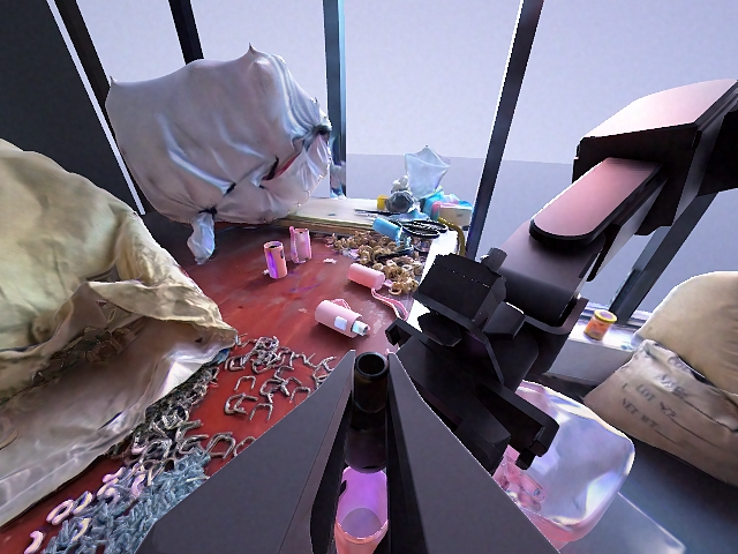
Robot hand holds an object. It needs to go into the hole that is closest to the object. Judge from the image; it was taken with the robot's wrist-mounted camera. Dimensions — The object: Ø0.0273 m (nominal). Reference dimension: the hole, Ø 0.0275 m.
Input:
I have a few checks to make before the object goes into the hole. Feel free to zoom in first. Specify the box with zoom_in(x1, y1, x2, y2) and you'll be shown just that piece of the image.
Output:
zoom_in(190, 244, 500, 554)
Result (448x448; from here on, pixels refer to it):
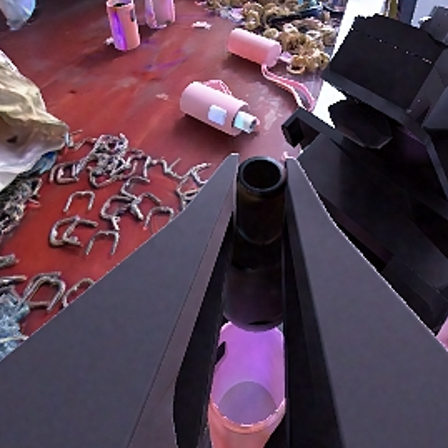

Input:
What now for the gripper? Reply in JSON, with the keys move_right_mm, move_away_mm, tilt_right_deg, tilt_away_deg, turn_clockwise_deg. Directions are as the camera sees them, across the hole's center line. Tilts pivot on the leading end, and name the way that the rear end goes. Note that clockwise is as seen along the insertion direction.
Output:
{"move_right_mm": -1.9, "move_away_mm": -13.3, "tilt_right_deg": 0, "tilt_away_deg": -3, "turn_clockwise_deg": 0}
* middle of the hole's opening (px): [248, 367]
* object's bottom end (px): [256, 286]
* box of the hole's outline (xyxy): [207, 320, 289, 423]
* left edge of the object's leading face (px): [215, 285]
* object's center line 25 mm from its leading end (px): [258, 239]
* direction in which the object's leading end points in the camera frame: [-0.03, 0.88, 0.47]
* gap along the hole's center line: 25 mm
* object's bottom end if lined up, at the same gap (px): [249, 333]
